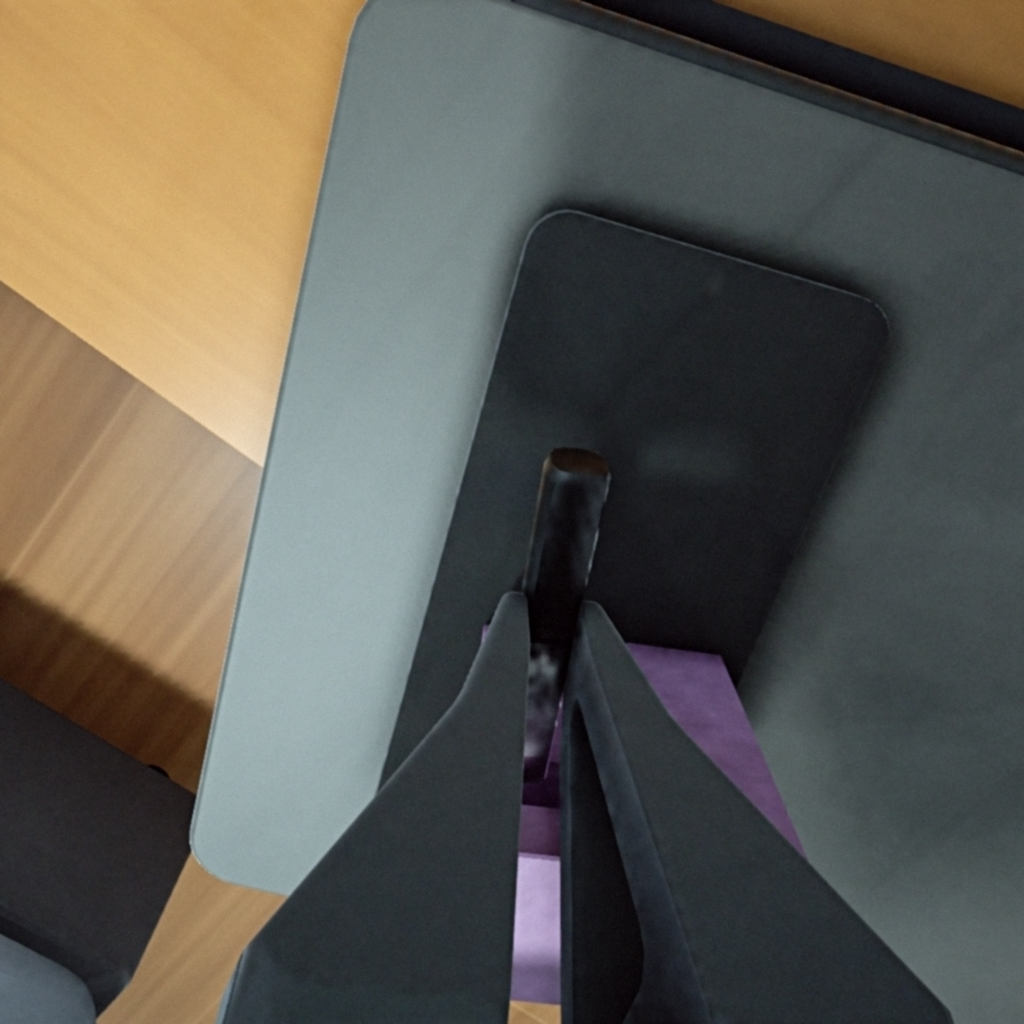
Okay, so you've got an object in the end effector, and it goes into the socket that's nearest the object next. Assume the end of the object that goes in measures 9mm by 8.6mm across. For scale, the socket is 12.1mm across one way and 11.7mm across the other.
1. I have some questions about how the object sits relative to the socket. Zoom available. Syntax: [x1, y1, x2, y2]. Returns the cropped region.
[370, 590, 640, 860]
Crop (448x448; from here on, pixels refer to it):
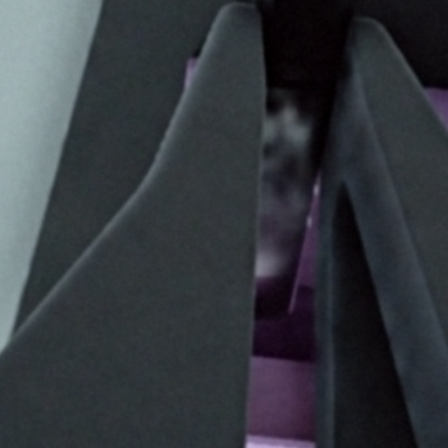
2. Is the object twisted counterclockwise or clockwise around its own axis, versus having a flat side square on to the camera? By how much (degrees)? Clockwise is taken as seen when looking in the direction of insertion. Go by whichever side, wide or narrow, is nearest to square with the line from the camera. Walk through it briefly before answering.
Across its leading end, its midline runs from (208, 292) to (288, 294)
Square to the camera, that would run from (208, 284) to (288, 301)
So it's rolled about 14° counterclockwise
=> 14° counterclockwise
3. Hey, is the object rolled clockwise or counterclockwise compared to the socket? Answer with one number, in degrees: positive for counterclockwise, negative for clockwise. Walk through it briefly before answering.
Across its leading end, its midline runs from (208, 292) to (288, 294)
Matched to the socket, that would run from (208, 288) to (288, 297)
So it's rolled about 6° counterclockwise
=> 6
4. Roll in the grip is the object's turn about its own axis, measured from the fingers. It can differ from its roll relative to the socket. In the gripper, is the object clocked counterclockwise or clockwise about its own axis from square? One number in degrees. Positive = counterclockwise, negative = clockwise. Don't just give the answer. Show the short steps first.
Across its leading end, its midline runs from (208, 292) to (288, 294)
Square in the fingers, that would run from (208, 288) to (288, 297)
So it's rolled about 6° counterclockwise
=> 6
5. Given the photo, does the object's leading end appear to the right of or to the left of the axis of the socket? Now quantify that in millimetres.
3.6 mm left
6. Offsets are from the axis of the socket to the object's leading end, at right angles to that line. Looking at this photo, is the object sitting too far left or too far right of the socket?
It's sitting too far left.
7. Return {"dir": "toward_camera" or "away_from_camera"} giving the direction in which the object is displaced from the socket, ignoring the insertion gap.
{"dir": "away_from_camera"}
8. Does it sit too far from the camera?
Yes.
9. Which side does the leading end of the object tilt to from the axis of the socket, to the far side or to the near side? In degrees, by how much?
9° to the far side
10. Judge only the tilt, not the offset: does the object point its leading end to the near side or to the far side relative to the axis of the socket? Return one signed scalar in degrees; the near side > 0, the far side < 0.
-9
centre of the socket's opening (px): (278, 319)
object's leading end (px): (248, 293)
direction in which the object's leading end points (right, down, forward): [-0.13, 0.85, 0.51]
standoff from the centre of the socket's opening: 1.2 mm
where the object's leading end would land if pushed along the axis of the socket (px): (246, 302)
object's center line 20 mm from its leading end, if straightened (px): (278, 132)
